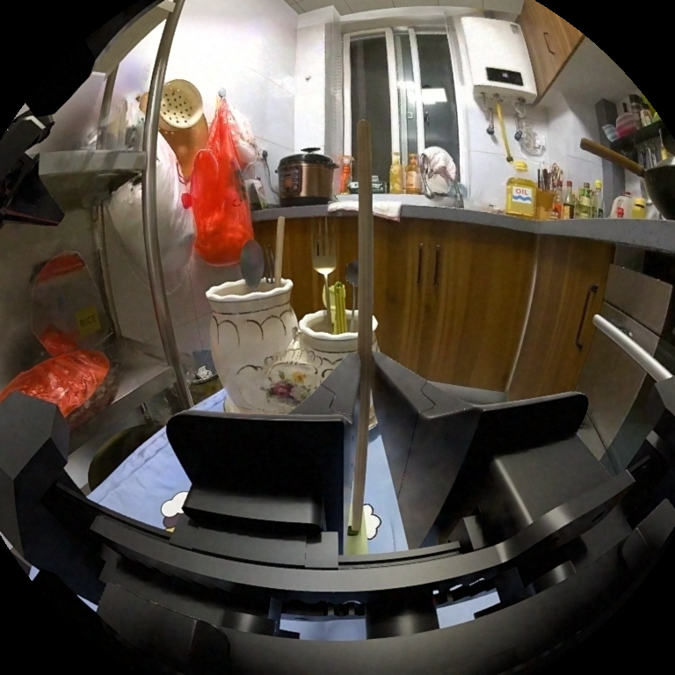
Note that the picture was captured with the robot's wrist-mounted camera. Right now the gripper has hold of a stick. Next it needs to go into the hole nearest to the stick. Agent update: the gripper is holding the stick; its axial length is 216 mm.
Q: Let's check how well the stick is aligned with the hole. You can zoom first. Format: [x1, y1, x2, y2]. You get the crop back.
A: [300, 480, 400, 580]
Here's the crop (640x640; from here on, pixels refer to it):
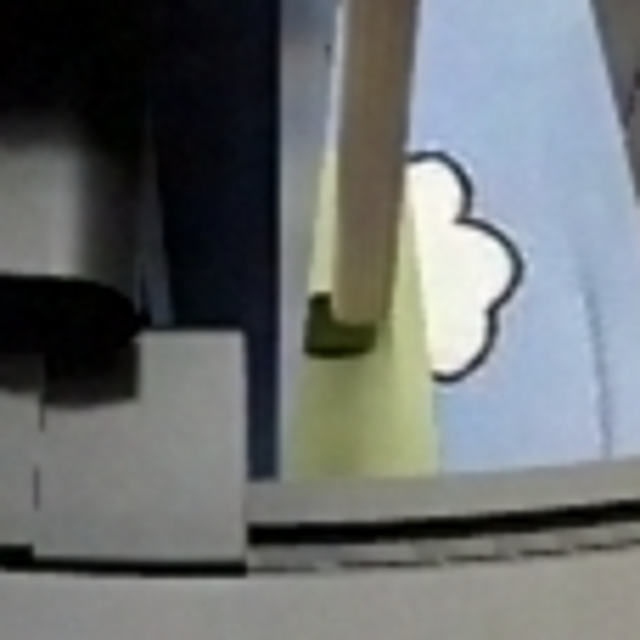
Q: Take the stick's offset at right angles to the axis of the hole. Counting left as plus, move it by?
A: 2.5 mm
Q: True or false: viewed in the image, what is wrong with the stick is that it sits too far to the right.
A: True
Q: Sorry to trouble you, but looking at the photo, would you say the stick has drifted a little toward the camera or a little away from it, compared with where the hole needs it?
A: away
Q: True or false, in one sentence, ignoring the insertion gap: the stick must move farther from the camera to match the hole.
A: False, it must not move farther from the camera.
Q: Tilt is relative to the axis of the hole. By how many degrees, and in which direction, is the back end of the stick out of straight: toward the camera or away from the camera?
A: 4°, away from the camera
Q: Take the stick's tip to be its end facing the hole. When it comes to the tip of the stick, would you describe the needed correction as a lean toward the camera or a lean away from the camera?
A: Away
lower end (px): [361, 303]
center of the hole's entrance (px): [336, 324]
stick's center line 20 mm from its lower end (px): [368, 205]
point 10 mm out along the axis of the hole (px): [338, 284]
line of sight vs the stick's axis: 30°
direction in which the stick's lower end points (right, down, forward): [0.01, 0.94, 0.33]
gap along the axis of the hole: 1.9 mm
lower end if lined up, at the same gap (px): [336, 317]
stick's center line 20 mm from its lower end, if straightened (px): [367, 215]
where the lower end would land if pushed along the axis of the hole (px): [361, 310]
